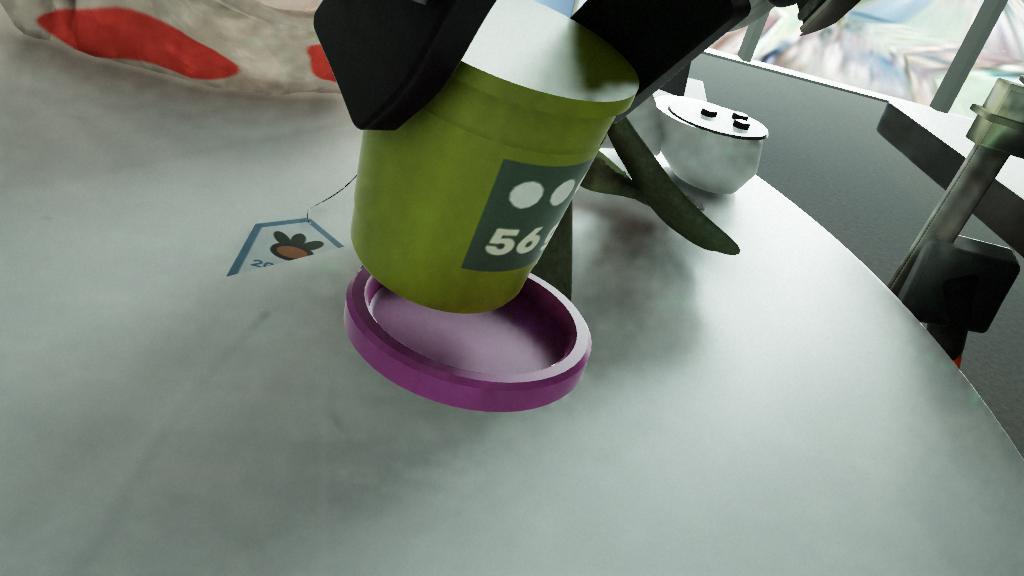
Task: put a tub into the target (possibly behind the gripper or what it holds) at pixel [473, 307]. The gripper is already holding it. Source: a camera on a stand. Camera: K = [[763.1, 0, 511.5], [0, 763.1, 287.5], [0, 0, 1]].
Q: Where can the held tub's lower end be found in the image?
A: (437, 255)

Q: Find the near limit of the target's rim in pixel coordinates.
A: (461, 367)

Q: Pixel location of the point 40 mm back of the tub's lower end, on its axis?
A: (502, 80)

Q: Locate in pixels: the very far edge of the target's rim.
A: (481, 260)

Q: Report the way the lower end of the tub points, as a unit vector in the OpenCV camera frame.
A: [-0.34, 0.76, 0.56]

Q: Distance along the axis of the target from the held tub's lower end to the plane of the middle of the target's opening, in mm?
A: 5 mm

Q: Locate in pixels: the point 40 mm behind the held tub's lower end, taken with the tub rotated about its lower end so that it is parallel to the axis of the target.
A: (481, 65)

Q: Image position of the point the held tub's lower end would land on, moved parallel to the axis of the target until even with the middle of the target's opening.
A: (433, 276)

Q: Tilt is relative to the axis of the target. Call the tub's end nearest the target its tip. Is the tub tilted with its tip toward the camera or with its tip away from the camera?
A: It's tilted 7° with its tip away from the camera.

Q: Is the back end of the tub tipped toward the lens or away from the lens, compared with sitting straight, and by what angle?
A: Toward the lens, 7°

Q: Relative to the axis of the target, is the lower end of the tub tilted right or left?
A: Left

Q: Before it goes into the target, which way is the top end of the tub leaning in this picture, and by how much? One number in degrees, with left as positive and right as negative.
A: -6°

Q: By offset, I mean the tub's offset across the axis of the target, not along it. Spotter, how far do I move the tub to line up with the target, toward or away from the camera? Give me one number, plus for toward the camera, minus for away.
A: +9 mm

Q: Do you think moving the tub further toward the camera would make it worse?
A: No

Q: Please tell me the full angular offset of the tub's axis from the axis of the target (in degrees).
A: 9°
